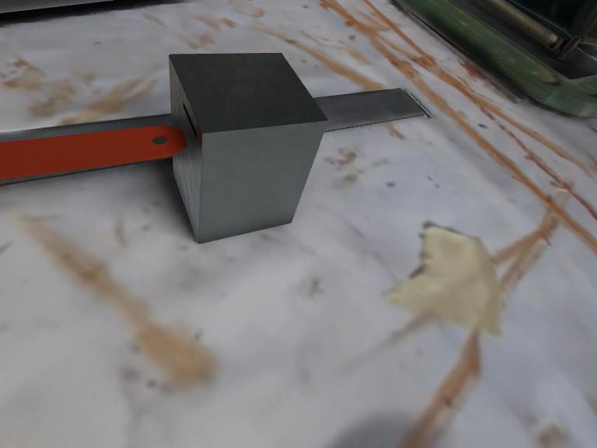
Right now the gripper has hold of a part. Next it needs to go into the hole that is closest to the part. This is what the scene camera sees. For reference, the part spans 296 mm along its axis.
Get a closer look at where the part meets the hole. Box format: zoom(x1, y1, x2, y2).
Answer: zoom(0, 0, 260, 260)
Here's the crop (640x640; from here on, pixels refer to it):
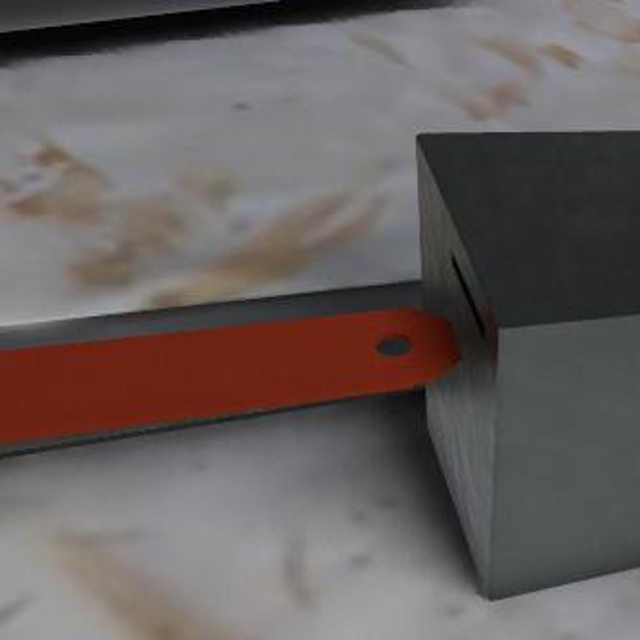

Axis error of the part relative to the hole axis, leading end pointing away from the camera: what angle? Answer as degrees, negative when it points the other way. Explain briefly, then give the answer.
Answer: If it were straight, the part would be seen about 79° from end-on
It's seen about 84° from end-on
Its back end leans 84 - 79 = 5° away from the camera, so its leading end points toward the camera
=> -5

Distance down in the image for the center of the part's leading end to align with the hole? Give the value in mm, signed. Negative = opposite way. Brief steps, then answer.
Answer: Leading end at [456, 339], hole at [468, 295]
Gap along the axis ≈ 1.6 mm
Pushed straight in, it lands at [470, 338]
Its miss has a component of 42.8 px down in the image
Scale that way ≈ 8.96 px/mm
Offset = 42.8 / 8.96 = 4.8 mm
=> -4.8

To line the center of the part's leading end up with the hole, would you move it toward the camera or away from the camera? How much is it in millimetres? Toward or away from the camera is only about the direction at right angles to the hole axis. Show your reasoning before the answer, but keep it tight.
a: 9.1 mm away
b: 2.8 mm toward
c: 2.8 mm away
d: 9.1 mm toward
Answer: Leading end at [456, 339], hole at [468, 295]
Gap along the axis ≈ 1.6 mm
Pushed straight in, it lands at [470, 338]
Its miss has a component of 5.0 px away from the camera
Scale that way ≈ 1.81 px/mm
Offset = 5.0 / 1.81 = 2.8 mm
=> b

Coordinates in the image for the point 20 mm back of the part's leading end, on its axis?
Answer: [270, 361]

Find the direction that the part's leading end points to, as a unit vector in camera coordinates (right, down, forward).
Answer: [0.92, -0.20, 0.34]

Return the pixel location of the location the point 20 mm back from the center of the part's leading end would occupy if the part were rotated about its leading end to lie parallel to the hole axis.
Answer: [269, 359]
